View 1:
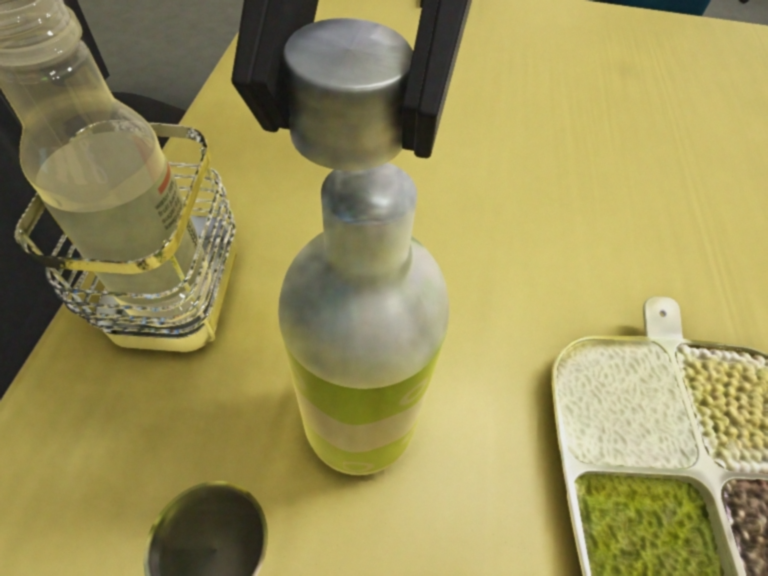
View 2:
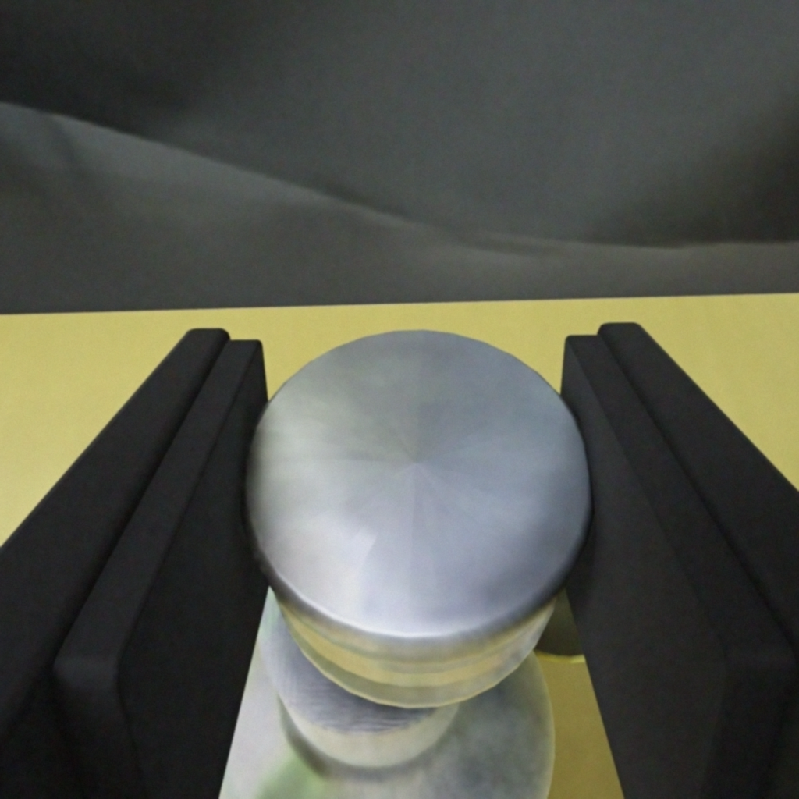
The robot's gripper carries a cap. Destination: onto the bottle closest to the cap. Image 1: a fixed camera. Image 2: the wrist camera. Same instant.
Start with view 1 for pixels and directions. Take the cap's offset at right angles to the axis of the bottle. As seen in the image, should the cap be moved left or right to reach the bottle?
Right
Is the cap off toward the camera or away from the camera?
away from the camera
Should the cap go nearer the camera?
Yes
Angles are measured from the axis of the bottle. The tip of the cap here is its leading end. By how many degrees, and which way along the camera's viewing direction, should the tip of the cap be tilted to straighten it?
2° away from the camera
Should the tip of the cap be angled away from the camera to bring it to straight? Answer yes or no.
yes
